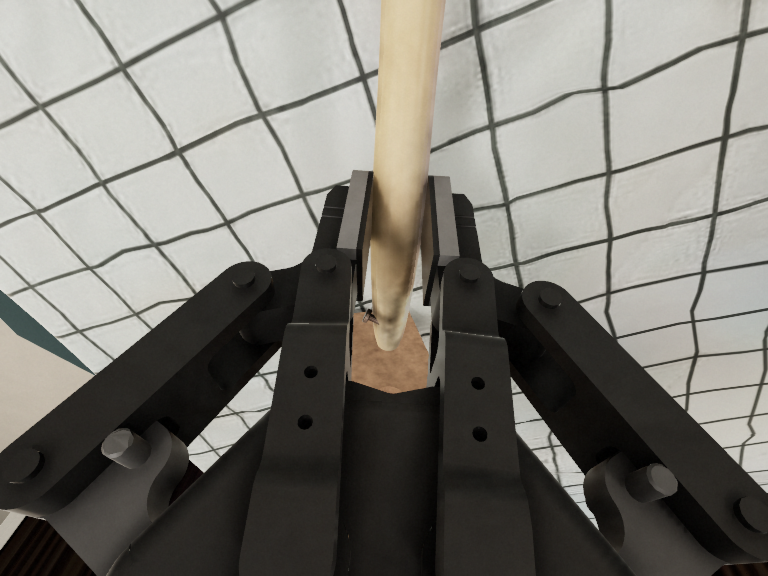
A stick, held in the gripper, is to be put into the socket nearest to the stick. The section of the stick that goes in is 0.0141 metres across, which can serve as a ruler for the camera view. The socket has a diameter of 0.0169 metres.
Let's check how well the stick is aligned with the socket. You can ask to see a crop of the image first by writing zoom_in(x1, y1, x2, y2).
zoom_in(250, 200, 490, 440)
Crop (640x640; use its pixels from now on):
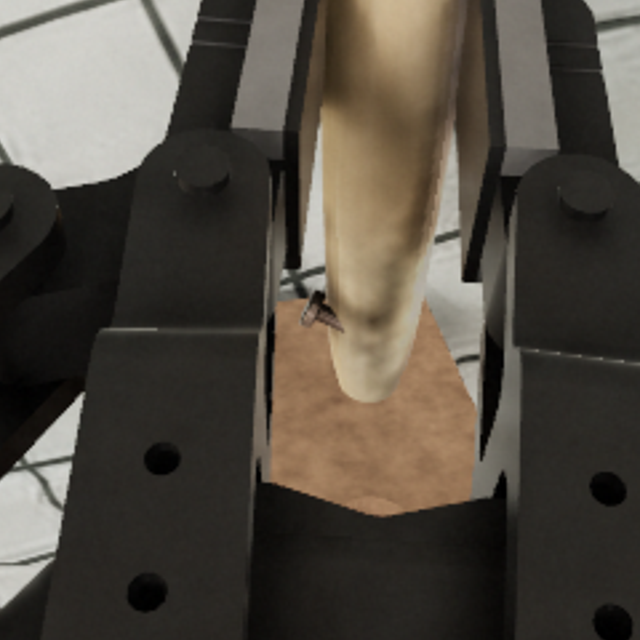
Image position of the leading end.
(368, 379)
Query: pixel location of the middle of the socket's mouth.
(371, 535)
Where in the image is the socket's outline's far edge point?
(374, 497)
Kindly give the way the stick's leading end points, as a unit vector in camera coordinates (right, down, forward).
[-0.04, 0.77, 0.64]
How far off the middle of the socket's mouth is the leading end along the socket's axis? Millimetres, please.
30.3 mm
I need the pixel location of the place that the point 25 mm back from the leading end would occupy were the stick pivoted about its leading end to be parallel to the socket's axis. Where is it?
(379, 263)
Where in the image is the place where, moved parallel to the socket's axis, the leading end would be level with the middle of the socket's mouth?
(357, 495)
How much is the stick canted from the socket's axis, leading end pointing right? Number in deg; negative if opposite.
1
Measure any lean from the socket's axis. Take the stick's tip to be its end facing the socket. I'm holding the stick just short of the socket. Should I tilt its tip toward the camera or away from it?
Toward the camera.
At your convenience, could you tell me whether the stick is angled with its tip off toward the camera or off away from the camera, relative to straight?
Away
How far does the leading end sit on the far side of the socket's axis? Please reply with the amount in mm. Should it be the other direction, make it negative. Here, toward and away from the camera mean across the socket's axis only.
8.5
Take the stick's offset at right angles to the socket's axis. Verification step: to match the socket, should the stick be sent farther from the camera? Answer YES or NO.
NO
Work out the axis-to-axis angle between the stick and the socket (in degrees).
3
